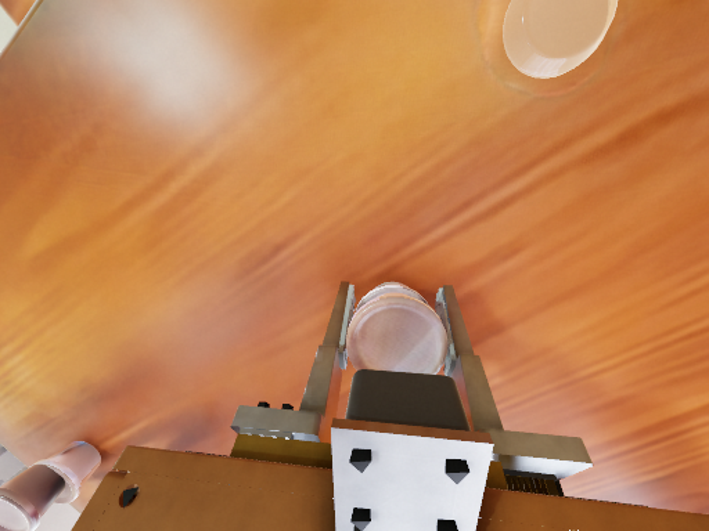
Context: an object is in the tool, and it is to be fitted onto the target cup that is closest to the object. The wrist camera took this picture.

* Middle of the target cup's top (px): [393, 325]
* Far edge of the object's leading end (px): [396, 348]
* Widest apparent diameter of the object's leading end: 61 px
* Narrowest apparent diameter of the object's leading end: 57 px
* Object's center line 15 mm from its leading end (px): [395, 334]
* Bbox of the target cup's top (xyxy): [353, 288, 434, 359]
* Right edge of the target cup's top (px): [434, 324]
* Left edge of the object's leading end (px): [363, 321]
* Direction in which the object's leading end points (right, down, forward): [0.12, -0.20, 0.97]
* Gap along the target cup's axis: 4 mm
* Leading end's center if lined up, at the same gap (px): [393, 329]
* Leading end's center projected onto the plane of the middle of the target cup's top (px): [394, 317]
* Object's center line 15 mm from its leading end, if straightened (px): [395, 336]
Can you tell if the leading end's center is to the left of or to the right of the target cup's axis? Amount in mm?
1 mm right
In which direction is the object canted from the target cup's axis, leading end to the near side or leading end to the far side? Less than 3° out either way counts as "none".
Far side
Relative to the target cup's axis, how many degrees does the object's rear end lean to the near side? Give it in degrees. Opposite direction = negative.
4
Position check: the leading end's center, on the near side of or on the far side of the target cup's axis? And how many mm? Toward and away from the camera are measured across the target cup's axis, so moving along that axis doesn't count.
4 mm to the near side
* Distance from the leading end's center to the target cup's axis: 5 mm
